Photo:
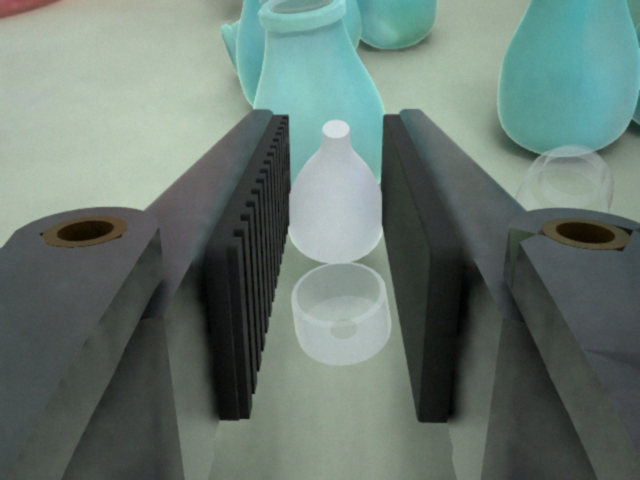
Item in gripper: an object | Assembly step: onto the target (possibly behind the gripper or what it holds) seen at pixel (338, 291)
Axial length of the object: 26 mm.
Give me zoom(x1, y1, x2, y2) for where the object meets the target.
zoom(150, 0, 540, 390)
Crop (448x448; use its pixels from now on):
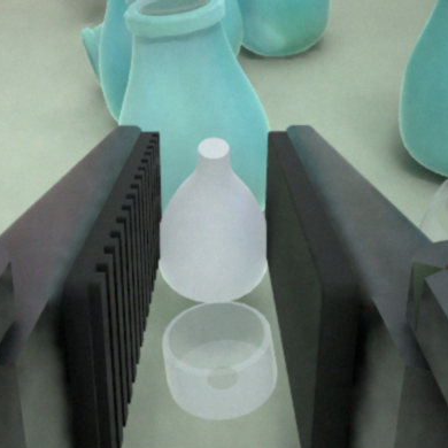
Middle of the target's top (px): [216, 334]
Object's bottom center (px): [212, 259]
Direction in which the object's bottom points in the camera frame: [0.01, 0.61, 0.79]
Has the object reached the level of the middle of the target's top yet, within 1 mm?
No
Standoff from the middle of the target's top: 9.0 mm
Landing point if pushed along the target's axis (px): [218, 297]
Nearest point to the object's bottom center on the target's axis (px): [209, 294]
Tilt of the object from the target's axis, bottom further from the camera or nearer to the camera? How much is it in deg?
Further, 15°
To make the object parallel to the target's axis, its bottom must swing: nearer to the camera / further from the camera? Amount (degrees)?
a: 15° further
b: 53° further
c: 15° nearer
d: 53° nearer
c
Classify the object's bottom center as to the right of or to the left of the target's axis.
Right
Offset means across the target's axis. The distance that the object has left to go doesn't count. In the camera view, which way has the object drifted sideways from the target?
To the right
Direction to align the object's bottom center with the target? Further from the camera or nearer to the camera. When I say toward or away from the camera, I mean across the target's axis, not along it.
Nearer
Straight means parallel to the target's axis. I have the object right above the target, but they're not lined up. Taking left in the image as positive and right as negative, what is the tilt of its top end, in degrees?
-5°
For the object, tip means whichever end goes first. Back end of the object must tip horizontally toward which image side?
Left
